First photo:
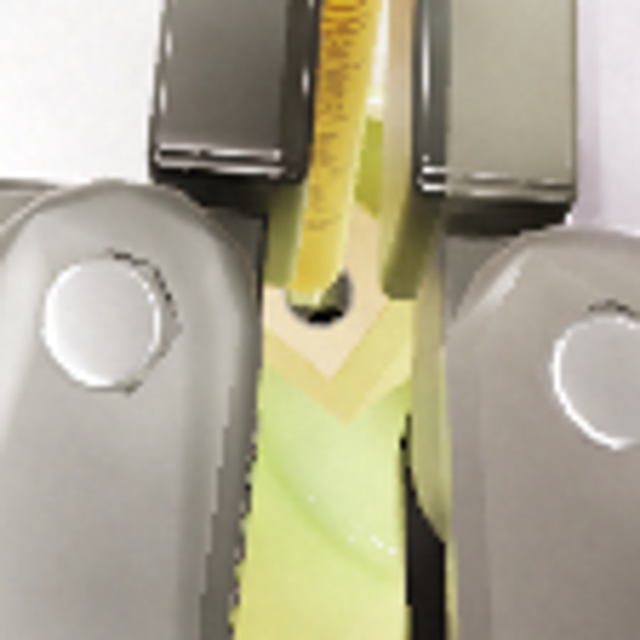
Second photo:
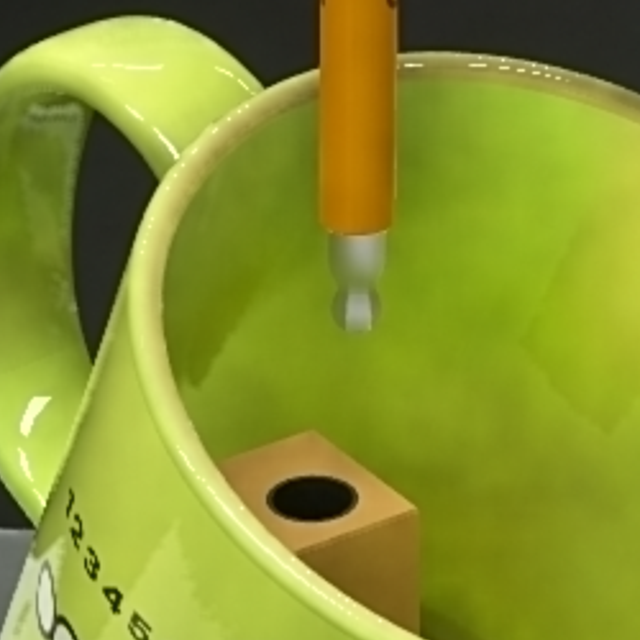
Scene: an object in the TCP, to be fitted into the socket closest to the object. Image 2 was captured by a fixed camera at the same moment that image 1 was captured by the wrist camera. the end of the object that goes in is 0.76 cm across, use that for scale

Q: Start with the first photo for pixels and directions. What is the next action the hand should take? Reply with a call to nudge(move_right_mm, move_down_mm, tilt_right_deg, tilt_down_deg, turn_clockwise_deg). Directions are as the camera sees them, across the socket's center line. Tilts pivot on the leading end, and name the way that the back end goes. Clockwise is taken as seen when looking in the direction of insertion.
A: nudge(0.4, -5.1, -6, 1, 0)
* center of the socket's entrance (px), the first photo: [318, 292]
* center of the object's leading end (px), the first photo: [304, 288]
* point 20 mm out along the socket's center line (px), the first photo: [306, 247]
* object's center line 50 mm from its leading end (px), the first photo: [319, 136]
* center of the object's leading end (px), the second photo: [356, 327]
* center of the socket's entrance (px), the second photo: [312, 498]
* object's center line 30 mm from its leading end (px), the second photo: [358, 45]
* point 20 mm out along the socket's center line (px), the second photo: [308, 329]
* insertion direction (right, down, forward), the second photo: [0.00, 0.88, 0.48]
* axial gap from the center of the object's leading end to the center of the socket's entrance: 21.1 mm
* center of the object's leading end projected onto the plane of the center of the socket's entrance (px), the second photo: [359, 506]
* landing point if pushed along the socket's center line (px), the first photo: [318, 332]
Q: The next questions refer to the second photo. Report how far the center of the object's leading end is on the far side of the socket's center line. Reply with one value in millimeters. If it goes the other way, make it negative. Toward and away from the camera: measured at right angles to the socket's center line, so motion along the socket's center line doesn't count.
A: -1.8
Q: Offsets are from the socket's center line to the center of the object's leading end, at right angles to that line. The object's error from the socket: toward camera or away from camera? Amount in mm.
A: Toward camera, 1.8 mm.
